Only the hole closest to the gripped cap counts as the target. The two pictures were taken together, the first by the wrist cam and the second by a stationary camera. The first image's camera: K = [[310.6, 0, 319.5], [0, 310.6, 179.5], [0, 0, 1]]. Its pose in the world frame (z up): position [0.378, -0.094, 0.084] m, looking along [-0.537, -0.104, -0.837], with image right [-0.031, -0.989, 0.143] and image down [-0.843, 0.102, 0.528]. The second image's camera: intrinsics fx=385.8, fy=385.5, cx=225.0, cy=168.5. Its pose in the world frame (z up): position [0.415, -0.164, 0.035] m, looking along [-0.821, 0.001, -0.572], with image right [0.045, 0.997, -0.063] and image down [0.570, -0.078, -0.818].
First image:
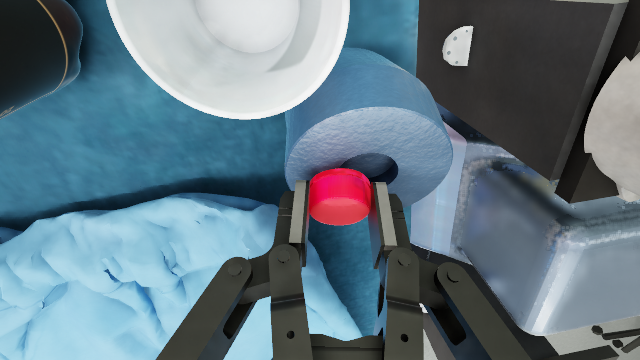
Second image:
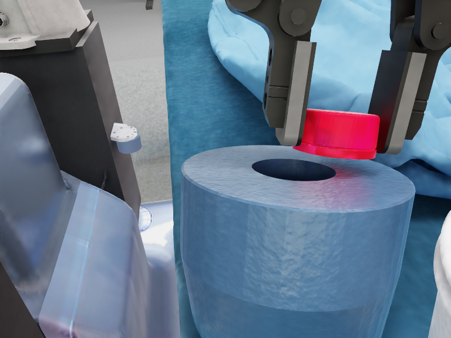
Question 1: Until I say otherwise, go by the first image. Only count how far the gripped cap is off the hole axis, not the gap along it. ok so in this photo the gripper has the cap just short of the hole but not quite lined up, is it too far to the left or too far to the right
too far to the left
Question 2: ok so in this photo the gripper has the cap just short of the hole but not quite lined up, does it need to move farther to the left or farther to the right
farther to the right
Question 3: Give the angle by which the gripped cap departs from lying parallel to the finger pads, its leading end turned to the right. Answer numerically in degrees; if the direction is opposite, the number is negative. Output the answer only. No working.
0
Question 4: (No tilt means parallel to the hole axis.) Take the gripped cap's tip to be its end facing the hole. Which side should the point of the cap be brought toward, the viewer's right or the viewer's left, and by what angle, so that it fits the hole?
The viewer's left, 4°
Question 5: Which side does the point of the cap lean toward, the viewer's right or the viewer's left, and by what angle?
The viewer's right, 4°
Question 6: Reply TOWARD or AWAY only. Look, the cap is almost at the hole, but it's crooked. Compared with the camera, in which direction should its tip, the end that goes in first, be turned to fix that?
AWAY
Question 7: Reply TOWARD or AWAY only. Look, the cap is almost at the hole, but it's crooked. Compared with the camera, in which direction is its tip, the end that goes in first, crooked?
TOWARD
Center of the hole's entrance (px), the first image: [367, 174]
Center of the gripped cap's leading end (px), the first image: [339, 185]
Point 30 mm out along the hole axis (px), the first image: [374, 222]
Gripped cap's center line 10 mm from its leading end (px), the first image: [339, 202]
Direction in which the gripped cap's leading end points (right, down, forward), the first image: [0.03, -0.83, 0.56]
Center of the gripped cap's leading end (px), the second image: [332, 152]
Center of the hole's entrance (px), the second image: [293, 168]
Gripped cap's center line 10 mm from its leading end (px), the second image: [336, 127]
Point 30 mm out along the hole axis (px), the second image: [300, 91]
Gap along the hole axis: 6.9 mm
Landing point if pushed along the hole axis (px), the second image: [330, 169]
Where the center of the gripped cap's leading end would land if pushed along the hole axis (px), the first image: [338, 175]
